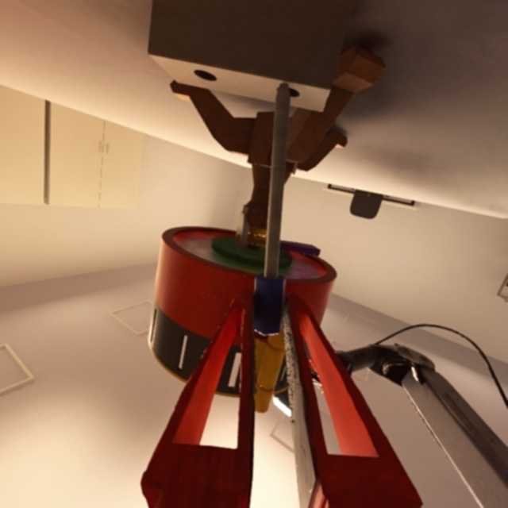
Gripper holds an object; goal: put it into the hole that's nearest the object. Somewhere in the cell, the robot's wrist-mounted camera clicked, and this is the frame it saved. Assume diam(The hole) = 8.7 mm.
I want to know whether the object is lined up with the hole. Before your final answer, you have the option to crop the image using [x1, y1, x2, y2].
[180, 0, 360, 180]
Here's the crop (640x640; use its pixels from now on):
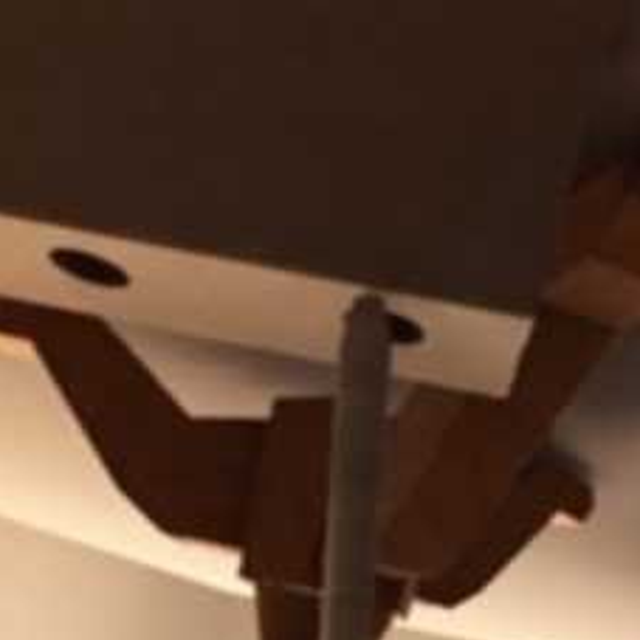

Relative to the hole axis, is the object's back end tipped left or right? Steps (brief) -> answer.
Leading end at [368, 300]
20 mm back along its center line: [352, 530]
If it were straight, that would be at [317, 526]
The difference has a component of 35.2 px right
At about 10.22 px/mm, that's 35.2 / 10.22 = 3.4 mm
Its back end leans asin(3.4 / 20) = 10° that way, so its leading end points left
Answer: Right

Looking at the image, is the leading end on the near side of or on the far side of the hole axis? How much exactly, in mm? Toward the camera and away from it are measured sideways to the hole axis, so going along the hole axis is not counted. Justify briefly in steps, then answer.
Leading end at [368, 300], hole at [383, 327]
Gap along the axis ≈ 1.2 mm
Pushed straight in, it lands at [371, 286]
Its miss has a component of 36.7 px to the near side
Scale that way ≈ 4.02 px/mm
Offset = 36.7 / 4.02 = 9.1 mm
Answer: Near side, 9.1 mm
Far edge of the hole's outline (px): [379, 342]
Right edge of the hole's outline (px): [425, 337]
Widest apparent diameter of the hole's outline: 86 px
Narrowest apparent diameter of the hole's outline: 32 px
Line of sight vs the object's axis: 69 deg
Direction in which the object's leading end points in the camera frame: [0.05, -0.98, -0.21]
